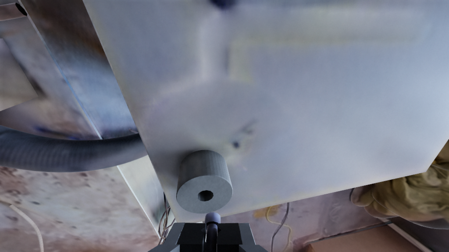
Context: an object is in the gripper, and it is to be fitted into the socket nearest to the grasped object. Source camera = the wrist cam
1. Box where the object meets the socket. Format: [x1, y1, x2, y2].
[150, 142, 260, 252]
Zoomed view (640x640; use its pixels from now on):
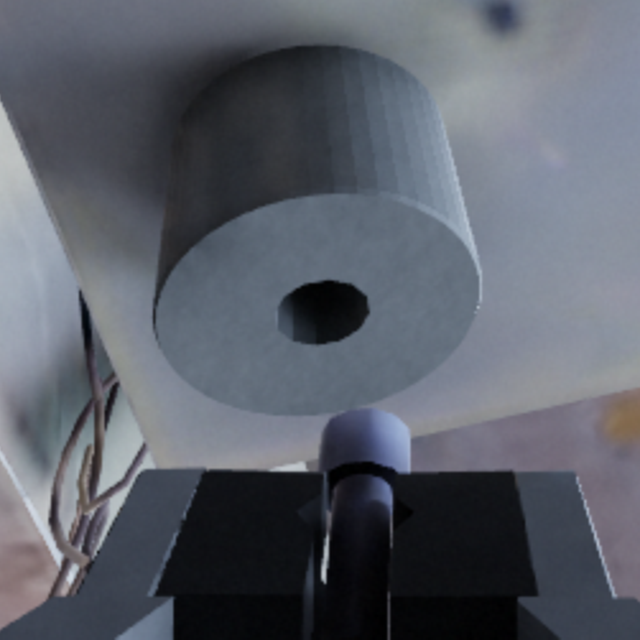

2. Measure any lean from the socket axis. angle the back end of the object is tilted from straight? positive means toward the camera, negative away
+3.1°

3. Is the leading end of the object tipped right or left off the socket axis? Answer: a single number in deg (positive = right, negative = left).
8.8

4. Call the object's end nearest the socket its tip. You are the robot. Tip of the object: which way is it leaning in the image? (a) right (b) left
a

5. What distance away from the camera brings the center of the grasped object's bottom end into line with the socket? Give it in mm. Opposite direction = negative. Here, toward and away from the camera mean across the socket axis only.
2.1
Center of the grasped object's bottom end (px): [366, 438]
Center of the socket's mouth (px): [322, 313]
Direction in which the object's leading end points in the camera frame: [-0.01, -0.43, 0.90]
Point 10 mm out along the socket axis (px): [328, 402]
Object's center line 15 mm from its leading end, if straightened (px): [386, 629]
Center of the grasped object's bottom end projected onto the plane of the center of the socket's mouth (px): [351, 295]
